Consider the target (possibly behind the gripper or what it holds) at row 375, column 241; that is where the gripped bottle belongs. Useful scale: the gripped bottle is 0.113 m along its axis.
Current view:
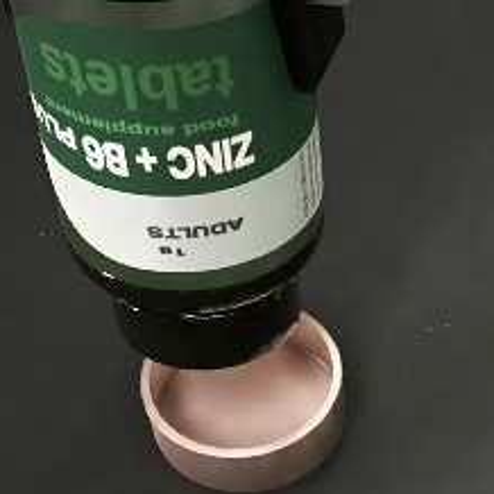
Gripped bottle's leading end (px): (209, 308)
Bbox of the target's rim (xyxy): [149, 303, 332, 450]
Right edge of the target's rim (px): (332, 359)
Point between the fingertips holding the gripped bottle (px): (183, 47)
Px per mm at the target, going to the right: 3.8
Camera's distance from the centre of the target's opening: 44.3 cm
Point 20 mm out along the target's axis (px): (232, 328)
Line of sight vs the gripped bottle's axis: 49 deg

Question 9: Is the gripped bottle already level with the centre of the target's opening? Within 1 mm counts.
No
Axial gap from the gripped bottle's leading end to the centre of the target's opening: 15.0 mm
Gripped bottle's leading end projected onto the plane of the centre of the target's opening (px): (216, 343)

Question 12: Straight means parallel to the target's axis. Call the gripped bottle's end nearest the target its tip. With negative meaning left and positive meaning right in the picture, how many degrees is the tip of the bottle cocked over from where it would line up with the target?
-2°

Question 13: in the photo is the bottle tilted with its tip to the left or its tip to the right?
left

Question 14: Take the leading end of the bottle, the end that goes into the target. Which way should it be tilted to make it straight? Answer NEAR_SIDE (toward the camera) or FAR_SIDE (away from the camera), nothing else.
FAR_SIDE

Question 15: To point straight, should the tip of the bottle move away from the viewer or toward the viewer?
away

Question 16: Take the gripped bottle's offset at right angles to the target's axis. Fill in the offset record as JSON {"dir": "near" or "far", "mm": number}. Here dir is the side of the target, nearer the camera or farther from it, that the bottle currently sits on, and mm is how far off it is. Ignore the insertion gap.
{"dir": "far", "mm": 11.8}
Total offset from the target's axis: 12.7 mm
